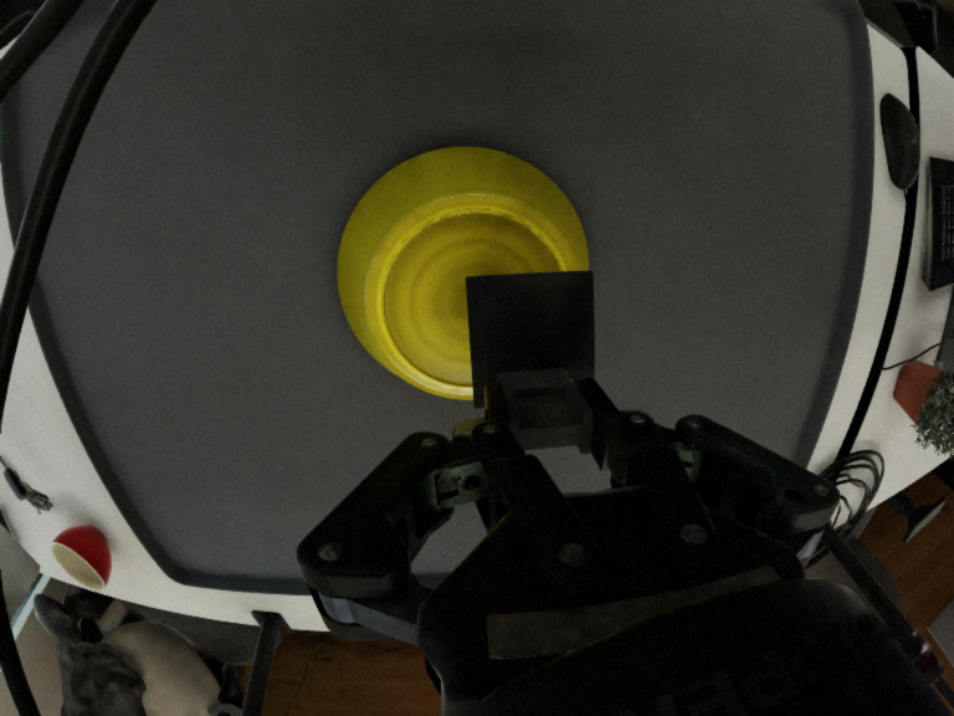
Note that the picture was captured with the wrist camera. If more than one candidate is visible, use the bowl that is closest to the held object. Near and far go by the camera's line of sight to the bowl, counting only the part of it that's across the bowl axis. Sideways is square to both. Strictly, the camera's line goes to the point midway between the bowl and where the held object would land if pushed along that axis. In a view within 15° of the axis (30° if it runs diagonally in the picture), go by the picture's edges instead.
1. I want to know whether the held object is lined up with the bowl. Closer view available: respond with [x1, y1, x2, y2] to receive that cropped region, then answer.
[210, 0, 770, 560]
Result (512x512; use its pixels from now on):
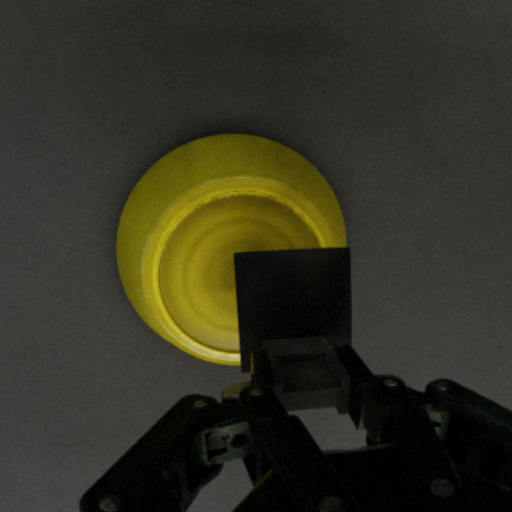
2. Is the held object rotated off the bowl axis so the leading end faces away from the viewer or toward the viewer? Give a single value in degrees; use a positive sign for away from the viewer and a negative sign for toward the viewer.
8
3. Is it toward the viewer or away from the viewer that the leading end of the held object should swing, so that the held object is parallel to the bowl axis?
Toward
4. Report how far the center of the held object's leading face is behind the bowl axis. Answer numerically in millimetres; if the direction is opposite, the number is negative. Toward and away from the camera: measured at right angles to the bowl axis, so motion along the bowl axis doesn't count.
13
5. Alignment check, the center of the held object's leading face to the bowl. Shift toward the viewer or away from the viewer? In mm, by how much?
Toward, 13 mm
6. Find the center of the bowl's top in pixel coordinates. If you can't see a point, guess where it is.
x=242, y=278
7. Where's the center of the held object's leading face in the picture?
x=294, y=308
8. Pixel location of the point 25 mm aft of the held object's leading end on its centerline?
x=303, y=323
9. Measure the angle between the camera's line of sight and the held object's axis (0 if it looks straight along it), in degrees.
18 deg
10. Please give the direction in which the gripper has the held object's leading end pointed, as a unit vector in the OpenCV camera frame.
[-0.03, -0.31, 0.95]
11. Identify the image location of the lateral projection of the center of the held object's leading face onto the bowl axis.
x=250, y=302
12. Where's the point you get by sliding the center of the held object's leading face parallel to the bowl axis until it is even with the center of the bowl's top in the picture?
x=279, y=283
